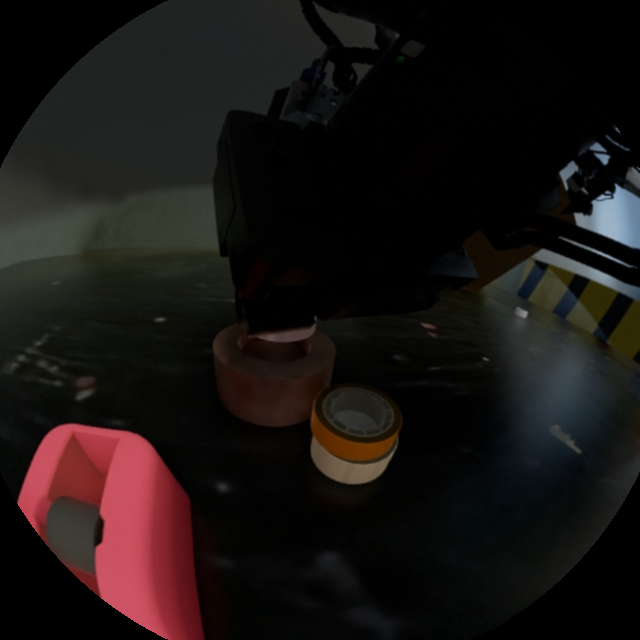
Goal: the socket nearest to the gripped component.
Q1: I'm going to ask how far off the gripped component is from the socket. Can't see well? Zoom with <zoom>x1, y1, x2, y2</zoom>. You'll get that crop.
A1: <zoom>210, 280, 340, 410</zoom>
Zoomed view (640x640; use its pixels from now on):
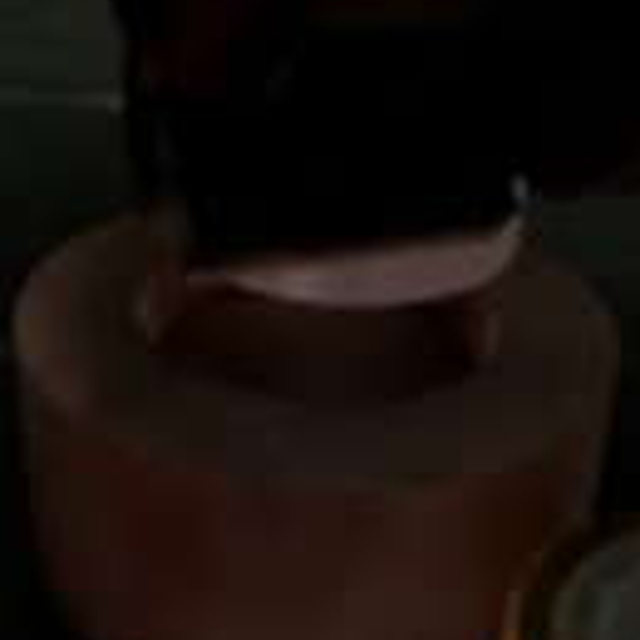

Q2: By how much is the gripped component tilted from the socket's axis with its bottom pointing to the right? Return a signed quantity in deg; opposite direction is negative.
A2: 0

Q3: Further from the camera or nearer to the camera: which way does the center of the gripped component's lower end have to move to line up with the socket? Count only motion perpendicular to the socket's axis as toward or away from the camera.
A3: nearer

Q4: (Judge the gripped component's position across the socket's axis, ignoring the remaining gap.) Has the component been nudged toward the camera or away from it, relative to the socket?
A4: Away from it

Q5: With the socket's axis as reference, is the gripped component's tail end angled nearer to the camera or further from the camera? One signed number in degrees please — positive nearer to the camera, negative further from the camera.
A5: 0

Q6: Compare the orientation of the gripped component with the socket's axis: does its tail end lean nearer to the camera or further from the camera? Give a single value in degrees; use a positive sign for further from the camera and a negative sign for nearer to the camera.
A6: 0
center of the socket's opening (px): [318, 306]
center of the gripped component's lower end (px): [342, 225]
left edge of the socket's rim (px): [140, 293]
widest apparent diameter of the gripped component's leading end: 350 px
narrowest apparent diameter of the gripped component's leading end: 142 px
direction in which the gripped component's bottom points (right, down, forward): [-0.12, 0.92, 0.36]
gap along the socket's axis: 10.1 mm
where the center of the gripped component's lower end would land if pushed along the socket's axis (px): [337, 296]
